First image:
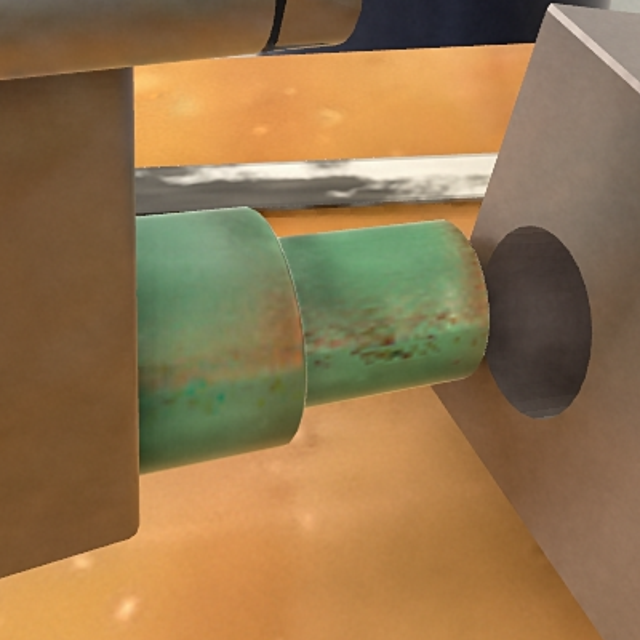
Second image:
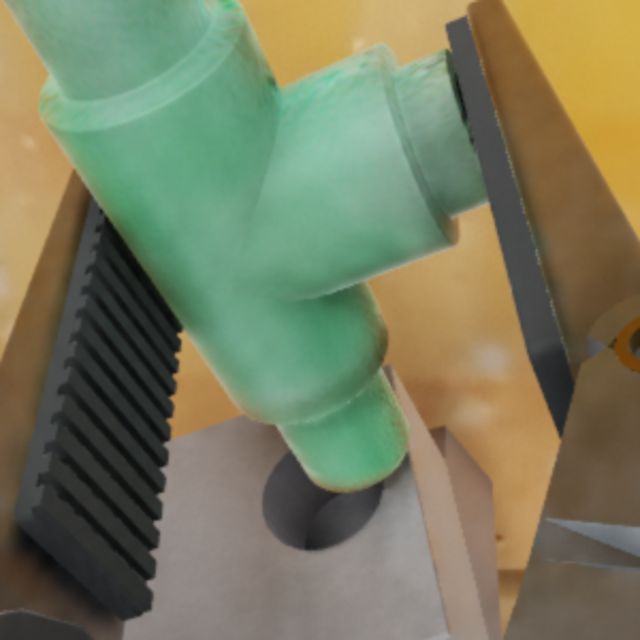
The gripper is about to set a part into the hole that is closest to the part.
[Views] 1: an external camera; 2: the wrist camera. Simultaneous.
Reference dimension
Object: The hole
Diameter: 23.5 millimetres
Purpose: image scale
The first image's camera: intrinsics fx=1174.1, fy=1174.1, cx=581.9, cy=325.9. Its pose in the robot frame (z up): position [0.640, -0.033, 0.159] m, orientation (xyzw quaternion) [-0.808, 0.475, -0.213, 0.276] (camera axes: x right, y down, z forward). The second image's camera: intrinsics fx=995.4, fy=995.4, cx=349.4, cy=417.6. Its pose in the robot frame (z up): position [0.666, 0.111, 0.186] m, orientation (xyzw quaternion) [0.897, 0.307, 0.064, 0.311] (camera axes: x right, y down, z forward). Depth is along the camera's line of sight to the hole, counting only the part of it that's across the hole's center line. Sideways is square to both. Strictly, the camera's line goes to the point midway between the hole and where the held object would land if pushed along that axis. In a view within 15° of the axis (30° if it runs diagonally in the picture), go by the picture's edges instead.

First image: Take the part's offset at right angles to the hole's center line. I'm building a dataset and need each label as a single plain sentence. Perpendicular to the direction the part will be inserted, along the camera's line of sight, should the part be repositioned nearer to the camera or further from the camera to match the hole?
It should be repositioned nearer to the camera.
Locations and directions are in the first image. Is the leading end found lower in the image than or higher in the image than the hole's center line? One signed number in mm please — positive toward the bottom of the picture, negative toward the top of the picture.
-4
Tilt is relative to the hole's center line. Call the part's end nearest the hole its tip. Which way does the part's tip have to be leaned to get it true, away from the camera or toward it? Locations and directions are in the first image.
Away
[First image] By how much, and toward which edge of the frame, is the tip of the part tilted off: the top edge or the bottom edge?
4° toward the top edge
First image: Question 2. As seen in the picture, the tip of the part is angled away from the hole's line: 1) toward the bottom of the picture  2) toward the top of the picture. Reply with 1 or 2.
2
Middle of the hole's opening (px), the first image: [532, 322]
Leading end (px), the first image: [453, 299]
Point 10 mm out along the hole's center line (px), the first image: [461, 328]
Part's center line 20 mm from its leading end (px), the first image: [298, 322]
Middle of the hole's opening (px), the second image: [321, 490]
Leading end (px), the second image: [357, 446]
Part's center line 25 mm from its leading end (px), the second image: [303, 354]
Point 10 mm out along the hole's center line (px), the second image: [300, 464]
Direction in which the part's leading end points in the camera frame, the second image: [0.34, 0.60, 0.72]
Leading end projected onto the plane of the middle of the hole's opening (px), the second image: [367, 461]
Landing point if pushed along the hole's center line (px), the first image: [489, 296]
